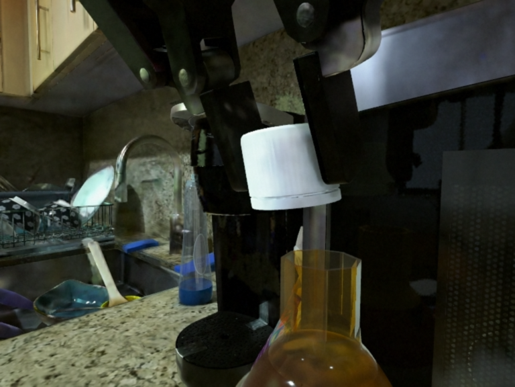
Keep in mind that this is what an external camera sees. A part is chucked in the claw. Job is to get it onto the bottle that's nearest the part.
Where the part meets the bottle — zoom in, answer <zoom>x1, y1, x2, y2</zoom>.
<zoom>150, 110, 390, 350</zoom>
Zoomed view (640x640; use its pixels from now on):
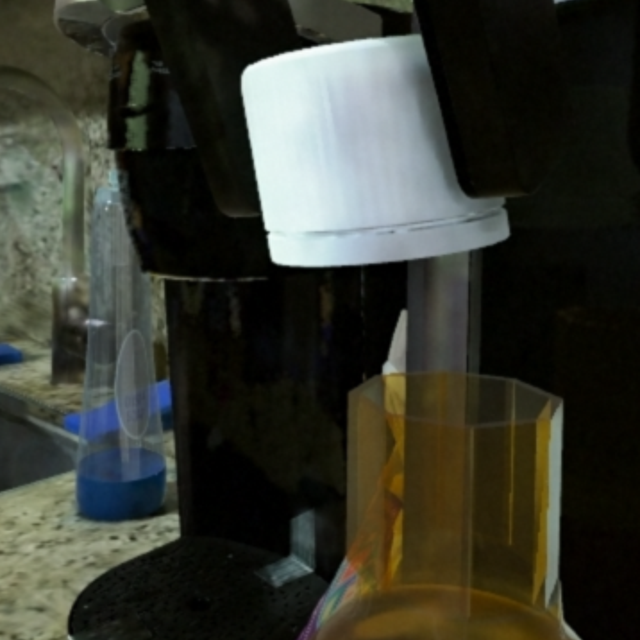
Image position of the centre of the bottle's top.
[454, 395]
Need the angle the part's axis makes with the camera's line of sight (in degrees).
82 deg
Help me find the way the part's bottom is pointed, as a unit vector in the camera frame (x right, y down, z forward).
[0.12, 0.99, 0.09]
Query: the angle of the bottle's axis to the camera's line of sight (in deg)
75 deg
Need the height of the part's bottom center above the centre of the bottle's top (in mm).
18 mm
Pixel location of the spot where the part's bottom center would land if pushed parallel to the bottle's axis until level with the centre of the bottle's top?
[386, 380]
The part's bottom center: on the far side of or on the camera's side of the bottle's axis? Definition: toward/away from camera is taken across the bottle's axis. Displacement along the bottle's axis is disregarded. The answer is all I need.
far side
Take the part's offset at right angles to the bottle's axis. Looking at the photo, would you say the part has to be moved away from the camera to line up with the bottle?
No
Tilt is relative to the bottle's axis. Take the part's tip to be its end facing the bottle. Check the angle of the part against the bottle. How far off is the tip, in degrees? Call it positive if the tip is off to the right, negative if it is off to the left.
+7°
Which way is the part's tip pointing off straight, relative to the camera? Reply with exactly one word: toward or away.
away
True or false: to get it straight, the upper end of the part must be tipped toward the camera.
False
